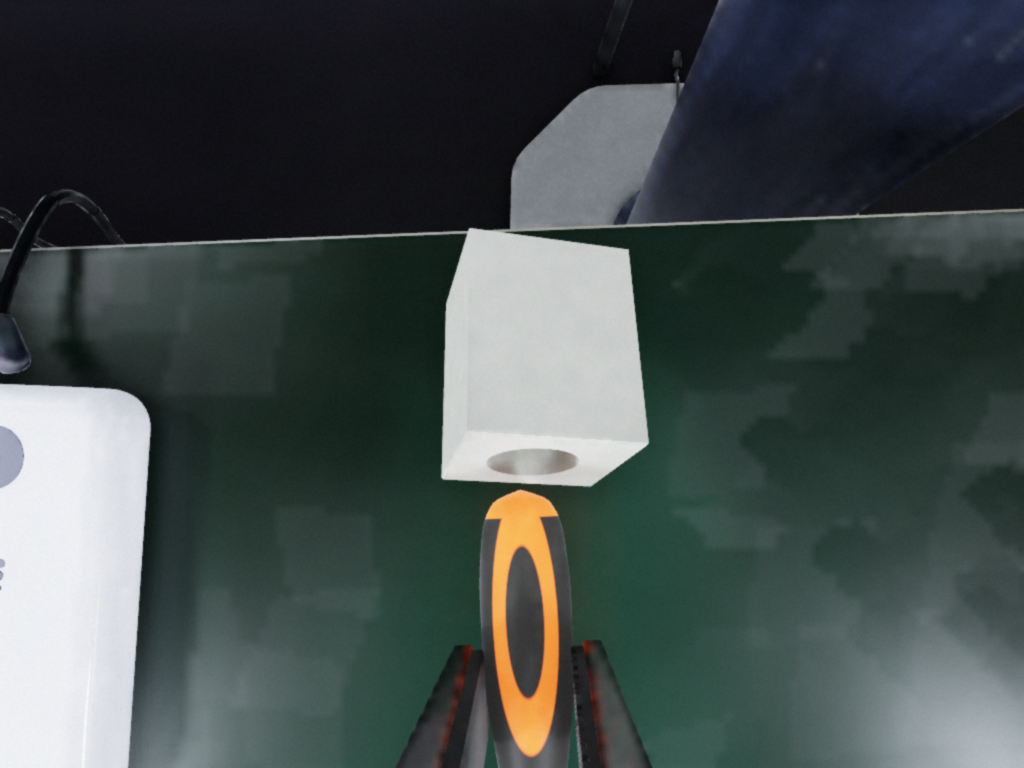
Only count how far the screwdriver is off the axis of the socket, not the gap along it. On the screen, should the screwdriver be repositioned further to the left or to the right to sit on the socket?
It should be repositioned further to the right.
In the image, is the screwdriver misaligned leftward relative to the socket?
Yes
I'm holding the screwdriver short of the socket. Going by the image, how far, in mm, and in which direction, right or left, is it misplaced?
3 mm, left
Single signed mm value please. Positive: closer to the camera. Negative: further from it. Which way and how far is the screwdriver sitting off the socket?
-3
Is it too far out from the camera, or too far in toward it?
Too far out from the camera, 3 mm.
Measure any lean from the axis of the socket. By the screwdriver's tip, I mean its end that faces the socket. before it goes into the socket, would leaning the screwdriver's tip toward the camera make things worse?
yes
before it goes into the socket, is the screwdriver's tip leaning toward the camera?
yes
